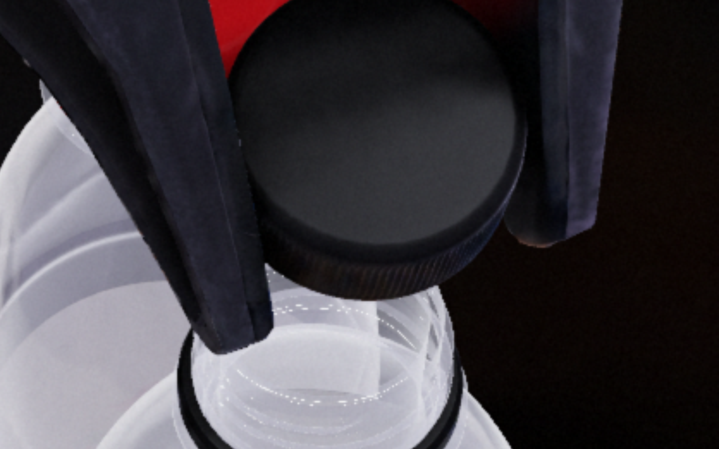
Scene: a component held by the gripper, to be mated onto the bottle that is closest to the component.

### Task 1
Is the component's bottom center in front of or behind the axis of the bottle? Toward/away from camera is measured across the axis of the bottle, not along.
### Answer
behind
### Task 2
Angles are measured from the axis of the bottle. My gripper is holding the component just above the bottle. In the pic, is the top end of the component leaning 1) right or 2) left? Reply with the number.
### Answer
1
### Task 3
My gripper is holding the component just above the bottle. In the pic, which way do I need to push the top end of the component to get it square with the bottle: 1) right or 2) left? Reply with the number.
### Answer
2
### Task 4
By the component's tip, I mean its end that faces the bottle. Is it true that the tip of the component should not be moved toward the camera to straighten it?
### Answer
No
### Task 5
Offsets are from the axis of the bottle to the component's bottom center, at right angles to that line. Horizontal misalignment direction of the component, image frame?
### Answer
right
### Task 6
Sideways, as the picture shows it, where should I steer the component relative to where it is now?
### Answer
Further left
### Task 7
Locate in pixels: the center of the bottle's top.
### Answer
(325, 310)
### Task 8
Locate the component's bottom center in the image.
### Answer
(363, 160)
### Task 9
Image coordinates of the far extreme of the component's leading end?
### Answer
(377, 23)
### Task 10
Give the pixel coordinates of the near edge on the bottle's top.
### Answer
(317, 407)
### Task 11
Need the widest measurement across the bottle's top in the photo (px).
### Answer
239 px
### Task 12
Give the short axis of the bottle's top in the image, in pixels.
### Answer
188 px
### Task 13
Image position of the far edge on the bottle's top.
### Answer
(333, 217)
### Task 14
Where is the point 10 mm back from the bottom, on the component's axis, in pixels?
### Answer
(375, 120)
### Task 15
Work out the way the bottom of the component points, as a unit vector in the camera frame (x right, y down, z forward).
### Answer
[-0.06, 0.24, 0.97]
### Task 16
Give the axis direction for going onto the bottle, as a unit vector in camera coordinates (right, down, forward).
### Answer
[-0.01, 0.55, 0.84]
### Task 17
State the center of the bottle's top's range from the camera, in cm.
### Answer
24.5 cm
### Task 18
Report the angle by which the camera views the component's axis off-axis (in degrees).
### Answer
23°
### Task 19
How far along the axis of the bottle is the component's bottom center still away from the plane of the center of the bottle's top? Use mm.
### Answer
13.4 mm
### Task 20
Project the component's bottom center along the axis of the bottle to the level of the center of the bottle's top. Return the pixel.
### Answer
(355, 245)
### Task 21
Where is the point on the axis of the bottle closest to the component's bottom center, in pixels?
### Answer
(331, 226)
